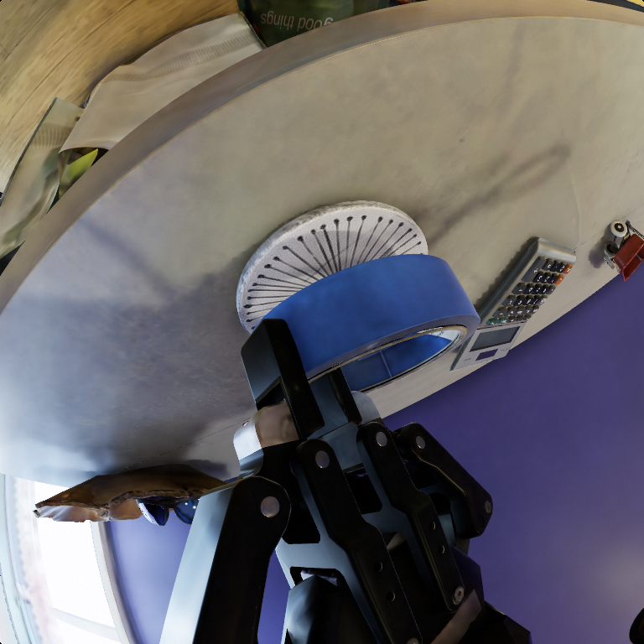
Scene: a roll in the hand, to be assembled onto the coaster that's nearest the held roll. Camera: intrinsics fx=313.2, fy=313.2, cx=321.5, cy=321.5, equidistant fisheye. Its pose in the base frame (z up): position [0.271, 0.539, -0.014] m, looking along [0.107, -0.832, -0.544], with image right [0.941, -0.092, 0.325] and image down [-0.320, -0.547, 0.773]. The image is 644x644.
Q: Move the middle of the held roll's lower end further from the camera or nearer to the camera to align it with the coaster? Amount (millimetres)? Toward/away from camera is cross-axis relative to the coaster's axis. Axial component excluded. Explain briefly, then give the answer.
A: Leading end at [357, 320], coaster at [340, 294]
Gap along the axis ≈ 24.8 mm
Pushed straight on, it lands at [337, 280]
Its miss has a component of 13.9 px nearer to the camera
Scale that way ≈ 1.23 px/mm
Offset = 13.9 / 1.23 = 11.3 mm
Final answer: Further, 11.3 mm

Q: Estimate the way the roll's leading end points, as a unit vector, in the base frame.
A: [0.02, 0.19, -0.98]

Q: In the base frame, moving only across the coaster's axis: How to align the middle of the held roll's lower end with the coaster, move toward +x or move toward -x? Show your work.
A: Move to the right ≈ -1.9 mm, along [0.97, 0.24, 0.00]
Move further from the camera ≈ 11.3 mm, along [0.24, -0.97, 0.00]
x: -1.9 × 0.97 + 11.3 × 0.24 = 0.9 mm
Final answer: +x

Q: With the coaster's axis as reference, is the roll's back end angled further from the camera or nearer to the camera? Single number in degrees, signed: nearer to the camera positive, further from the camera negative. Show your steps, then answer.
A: If it were straight, the roll would be seen about 59° from end-on
It's seen about 70° from end-on
Its back end leans 70 - 59 = 11° further from the camera, so its leading end points nearer to the camera
Final answer: -11

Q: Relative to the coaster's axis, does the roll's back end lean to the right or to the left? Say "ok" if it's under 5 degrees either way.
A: ok

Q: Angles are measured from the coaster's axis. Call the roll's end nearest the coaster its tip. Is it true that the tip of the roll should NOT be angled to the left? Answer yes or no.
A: no

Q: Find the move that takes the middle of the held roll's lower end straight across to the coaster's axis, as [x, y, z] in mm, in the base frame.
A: [0.9, -11.5, 0.0]
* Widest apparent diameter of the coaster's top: 204 px
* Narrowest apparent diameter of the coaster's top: 126 px
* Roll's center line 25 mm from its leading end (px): [378, 373]
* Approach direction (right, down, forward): [-0.32, -0.77, 0.54]
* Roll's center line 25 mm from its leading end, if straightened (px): [380, 369]
